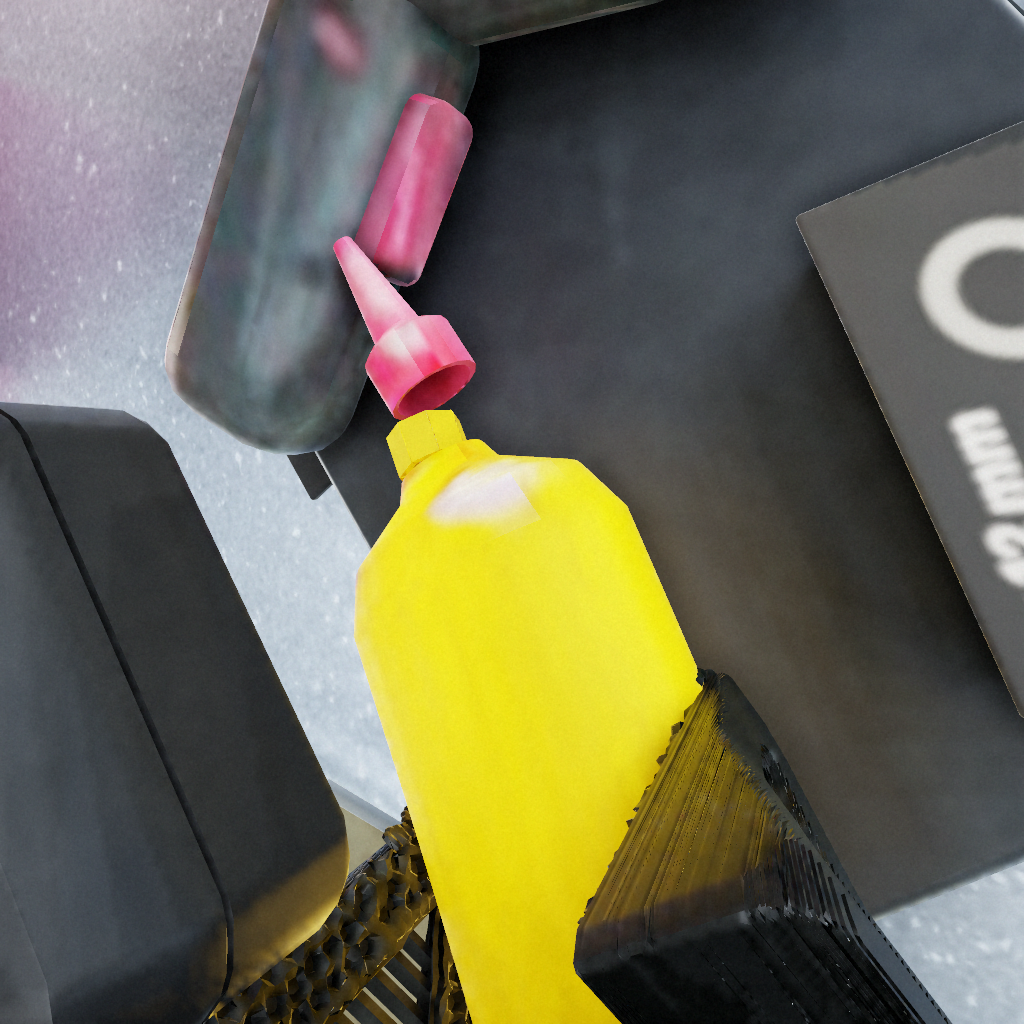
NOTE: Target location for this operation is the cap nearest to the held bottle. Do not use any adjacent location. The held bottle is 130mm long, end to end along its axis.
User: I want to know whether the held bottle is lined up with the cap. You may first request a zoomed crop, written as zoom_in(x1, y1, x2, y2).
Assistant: zoom_in(230, 320, 580, 670)
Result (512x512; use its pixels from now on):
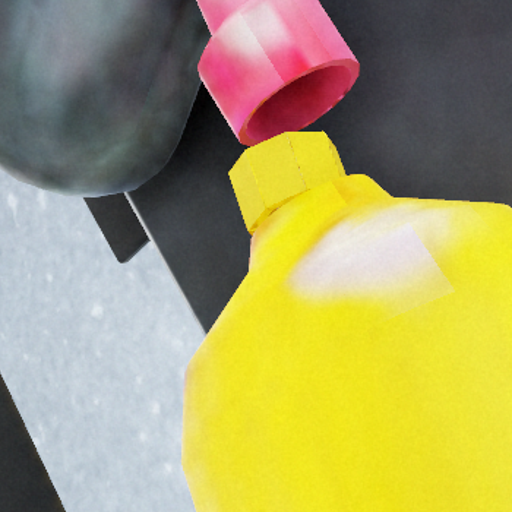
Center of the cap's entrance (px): [298, 102]
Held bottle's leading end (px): [282, 160]
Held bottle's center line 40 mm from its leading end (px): [378, 428]
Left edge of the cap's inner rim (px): [246, 134]
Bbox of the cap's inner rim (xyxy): [245, 65, 351, 138]
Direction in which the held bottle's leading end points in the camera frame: [-0.34, -0.88, 0.33]
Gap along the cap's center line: 5.3 mm
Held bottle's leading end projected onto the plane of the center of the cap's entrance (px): [263, 128]
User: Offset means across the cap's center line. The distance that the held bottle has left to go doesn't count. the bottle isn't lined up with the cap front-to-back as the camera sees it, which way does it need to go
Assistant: forward, toward the camera
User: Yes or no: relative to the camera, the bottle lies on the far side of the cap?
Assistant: Yes
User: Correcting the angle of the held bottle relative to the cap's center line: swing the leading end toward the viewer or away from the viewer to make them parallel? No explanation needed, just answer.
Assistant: Toward
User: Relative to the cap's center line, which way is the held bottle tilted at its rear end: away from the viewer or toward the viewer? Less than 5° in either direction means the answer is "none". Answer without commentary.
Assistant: Toward
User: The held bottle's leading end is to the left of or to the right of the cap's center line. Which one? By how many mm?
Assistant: Left, 6.0 mm
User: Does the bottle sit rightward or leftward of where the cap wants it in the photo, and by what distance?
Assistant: Leftward, 6.0 mm
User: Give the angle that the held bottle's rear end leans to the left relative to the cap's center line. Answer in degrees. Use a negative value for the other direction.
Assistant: 10
